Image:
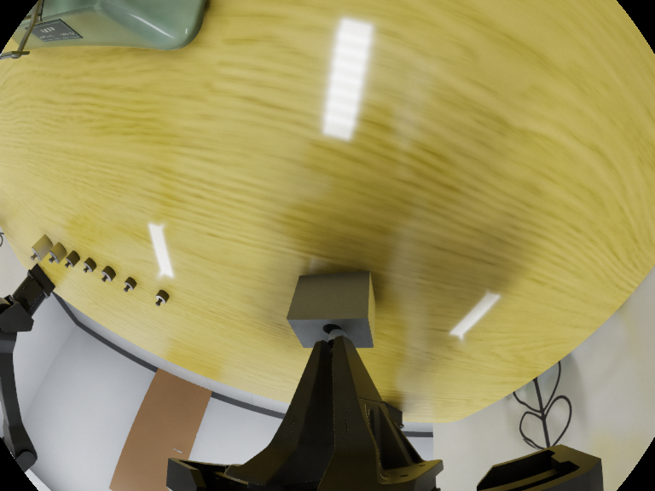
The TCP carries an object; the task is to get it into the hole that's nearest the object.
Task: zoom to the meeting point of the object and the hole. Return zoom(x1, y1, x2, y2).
zoom(290, 290, 390, 390)
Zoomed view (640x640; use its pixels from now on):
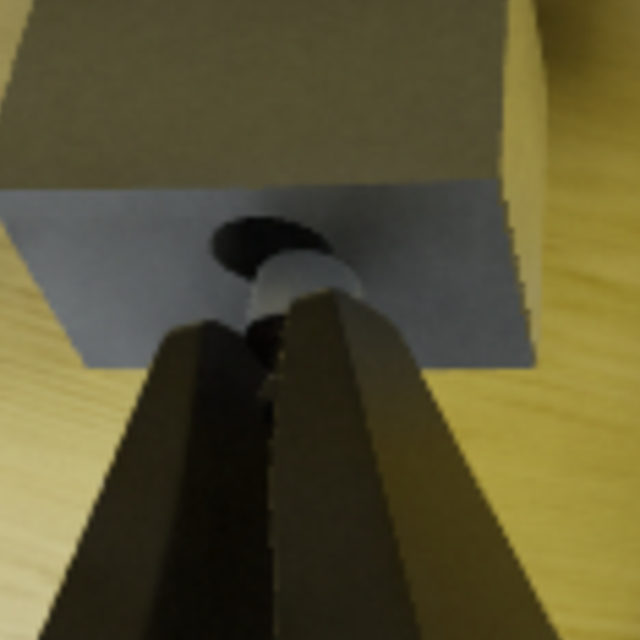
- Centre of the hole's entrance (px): (271, 252)
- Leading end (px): (310, 281)
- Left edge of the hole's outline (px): (209, 242)
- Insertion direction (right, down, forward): [0.14, -0.62, 0.77]
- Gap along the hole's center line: 1.9 mm
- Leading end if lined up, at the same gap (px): (268, 271)
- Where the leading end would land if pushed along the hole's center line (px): (312, 262)

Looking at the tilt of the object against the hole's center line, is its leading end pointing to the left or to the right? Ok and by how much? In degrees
Right, 3°

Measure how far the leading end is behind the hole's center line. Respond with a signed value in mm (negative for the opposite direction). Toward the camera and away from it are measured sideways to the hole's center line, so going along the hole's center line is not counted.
0.7

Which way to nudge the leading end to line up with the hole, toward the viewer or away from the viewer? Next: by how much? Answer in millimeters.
Toward, 0.7 mm

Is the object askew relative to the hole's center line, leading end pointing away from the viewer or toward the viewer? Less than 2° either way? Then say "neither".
Away
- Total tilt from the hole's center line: 8°
